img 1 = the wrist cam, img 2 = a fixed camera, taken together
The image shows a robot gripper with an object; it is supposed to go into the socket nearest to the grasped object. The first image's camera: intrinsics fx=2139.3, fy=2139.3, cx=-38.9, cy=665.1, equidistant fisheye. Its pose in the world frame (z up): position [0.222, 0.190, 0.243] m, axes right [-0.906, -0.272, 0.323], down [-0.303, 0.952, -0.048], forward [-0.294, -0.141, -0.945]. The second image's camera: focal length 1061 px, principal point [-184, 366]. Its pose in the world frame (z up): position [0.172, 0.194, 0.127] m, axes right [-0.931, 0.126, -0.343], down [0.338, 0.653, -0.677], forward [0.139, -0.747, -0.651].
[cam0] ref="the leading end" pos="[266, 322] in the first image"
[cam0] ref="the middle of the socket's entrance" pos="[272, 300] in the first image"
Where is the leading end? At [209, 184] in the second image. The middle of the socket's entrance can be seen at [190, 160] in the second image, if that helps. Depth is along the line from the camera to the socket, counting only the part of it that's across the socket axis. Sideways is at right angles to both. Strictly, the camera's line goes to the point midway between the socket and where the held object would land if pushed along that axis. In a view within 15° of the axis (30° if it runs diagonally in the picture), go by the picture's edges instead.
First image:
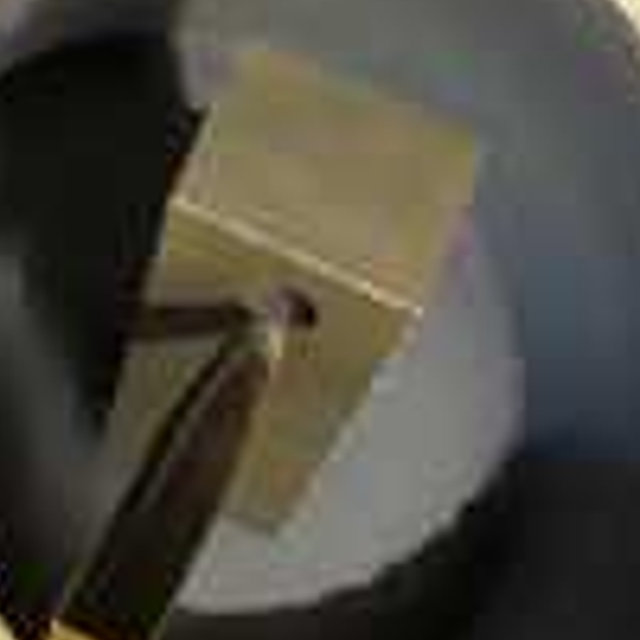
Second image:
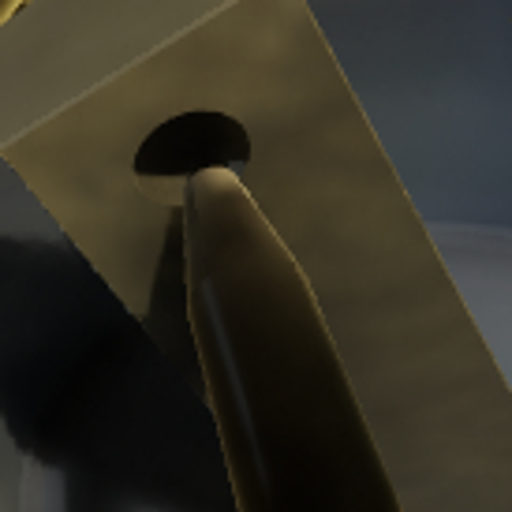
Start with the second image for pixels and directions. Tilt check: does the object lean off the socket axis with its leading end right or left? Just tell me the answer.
right

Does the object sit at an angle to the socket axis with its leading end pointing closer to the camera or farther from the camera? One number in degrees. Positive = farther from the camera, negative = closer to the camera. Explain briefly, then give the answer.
If it were straight, the object would be seen about 39° from end-on
It's seen about 46° from end-on
Its back end leans 46 - 39 = 7° farther from the camera, so its leading end points closer to the camera
Answer: -7

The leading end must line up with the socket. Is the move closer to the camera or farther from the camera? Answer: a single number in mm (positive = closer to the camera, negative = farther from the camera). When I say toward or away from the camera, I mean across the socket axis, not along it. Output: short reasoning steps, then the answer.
The second image: leading end at [209, 184], socket at [190, 160]
The first image: leading end at [266, 322], socket at [272, 300]
Let g be the gap along the axis, d the offset away from the second image's camera, and s the offset to the right in the second image
s ≈ 0.6 mm
In the second image it looks 2.3 mm out along the axis: 0.6 g + 0.8 d = 2.3
In the first image it looks 2.1 mm out along the axis: 0.92 g + 0.39 d + 0.06 s = 2.1
Solving: g = 1.5 mm, d = 1.7 mm
Answer: 1.7
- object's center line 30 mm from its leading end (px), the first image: [115, 608]
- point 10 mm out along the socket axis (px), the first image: [231, 393]
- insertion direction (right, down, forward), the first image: [0.42, -0.89, 0.19]
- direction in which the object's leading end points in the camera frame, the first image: [0.47, -0.88, 0.07]
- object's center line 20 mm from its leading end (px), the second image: [274, 382]
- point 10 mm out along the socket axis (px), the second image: [221, 236]
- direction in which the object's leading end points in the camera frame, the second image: [0.00, -0.79, 0.62]
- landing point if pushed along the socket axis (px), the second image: [204, 173]
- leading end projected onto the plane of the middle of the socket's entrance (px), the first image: [272, 308]

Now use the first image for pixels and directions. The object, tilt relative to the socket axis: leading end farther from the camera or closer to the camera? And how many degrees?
closer, 7°

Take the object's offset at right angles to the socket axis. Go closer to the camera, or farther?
Closer.

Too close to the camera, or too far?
Too far.
